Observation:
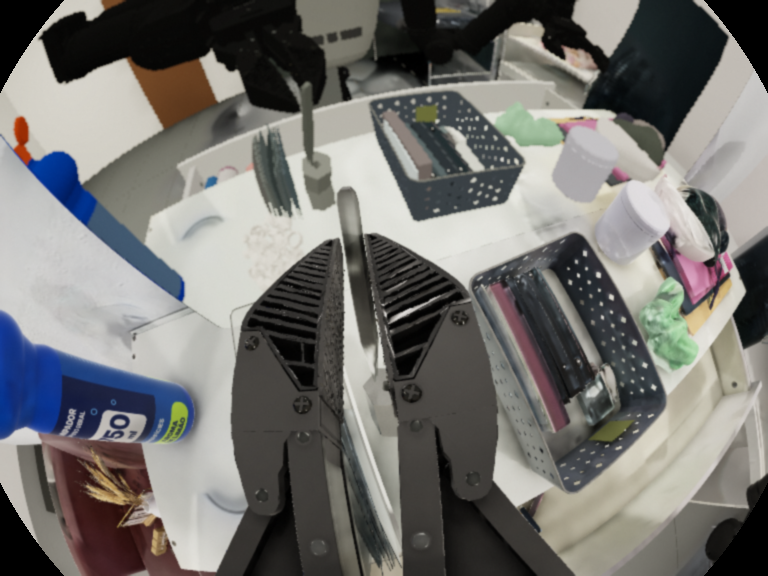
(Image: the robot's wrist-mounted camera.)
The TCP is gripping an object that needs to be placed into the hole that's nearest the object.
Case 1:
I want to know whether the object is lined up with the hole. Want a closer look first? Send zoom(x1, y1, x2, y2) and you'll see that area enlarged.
zoom(330, 330, 430, 430)
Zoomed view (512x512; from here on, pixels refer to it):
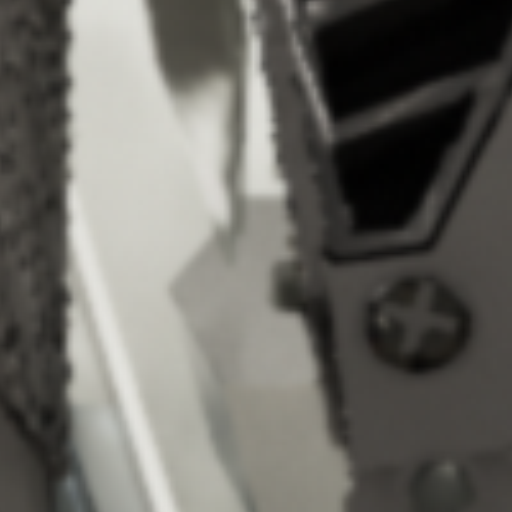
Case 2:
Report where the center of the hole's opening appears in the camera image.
(301, 285)
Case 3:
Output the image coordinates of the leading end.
(236, 246)
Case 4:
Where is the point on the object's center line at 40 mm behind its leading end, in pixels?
(197, 27)
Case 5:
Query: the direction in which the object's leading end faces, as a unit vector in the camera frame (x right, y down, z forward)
[0.08, 0.79, 0.61]
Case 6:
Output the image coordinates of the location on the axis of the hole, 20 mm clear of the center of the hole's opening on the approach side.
(285, 189)
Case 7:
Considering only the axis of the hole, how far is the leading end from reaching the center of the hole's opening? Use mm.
9.3 mm
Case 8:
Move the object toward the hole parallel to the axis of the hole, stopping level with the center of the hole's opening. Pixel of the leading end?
(245, 289)
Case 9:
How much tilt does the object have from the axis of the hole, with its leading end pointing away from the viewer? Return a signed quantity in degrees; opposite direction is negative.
2
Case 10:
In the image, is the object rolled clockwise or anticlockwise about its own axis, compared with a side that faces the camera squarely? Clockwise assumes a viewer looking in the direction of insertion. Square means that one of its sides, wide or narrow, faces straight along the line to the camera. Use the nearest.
Clockwise
